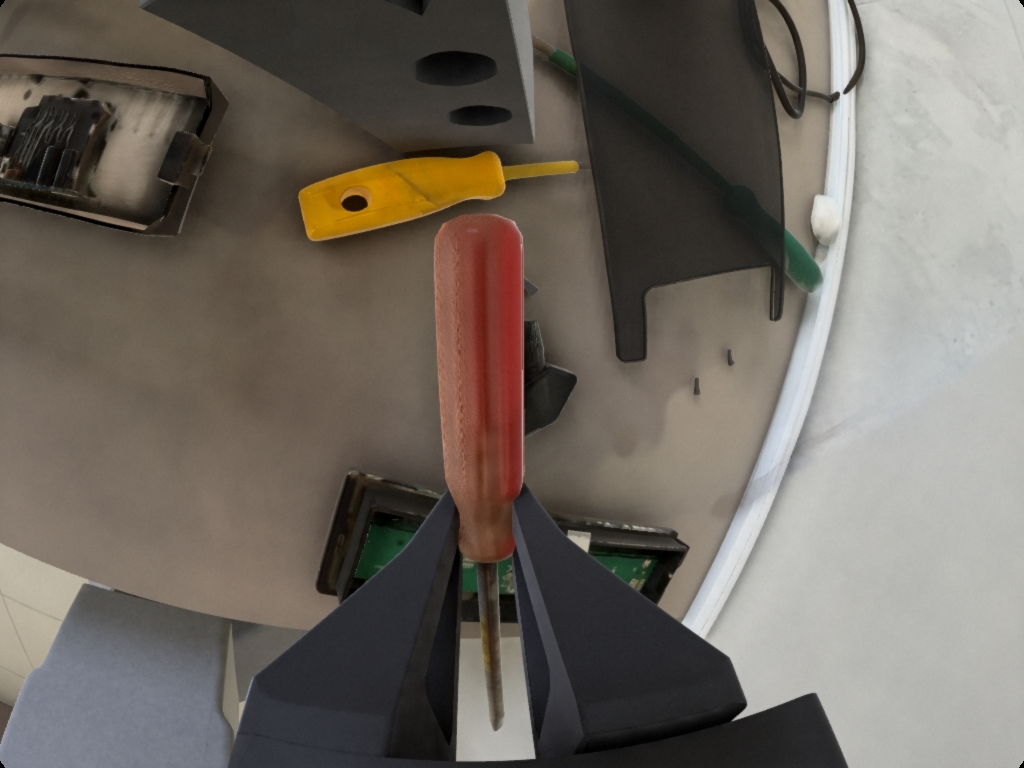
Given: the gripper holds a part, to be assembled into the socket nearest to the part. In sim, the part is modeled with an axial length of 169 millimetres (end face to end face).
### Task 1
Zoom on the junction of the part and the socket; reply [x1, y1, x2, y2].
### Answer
[200, 0, 820, 620]
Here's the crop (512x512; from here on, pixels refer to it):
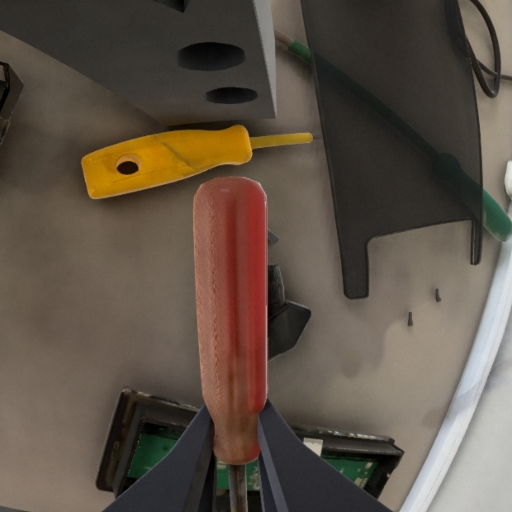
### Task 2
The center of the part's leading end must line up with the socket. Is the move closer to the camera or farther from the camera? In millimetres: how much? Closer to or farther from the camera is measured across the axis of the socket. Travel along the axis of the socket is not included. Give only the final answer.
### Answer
Farther, 4.7 mm
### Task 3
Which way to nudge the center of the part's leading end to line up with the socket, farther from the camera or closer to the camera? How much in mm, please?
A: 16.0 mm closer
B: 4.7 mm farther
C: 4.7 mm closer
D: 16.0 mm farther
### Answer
B
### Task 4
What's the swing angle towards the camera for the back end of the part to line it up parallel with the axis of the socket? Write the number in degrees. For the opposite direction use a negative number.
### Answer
0
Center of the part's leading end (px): [230, 176]
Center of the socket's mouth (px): [209, 57]
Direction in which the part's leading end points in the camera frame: [-0.01, -0.96, -0.28]
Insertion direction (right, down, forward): [-0.01, -0.96, -0.27]
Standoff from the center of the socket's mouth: 34.1 mm
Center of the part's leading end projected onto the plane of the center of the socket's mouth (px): [230, 50]
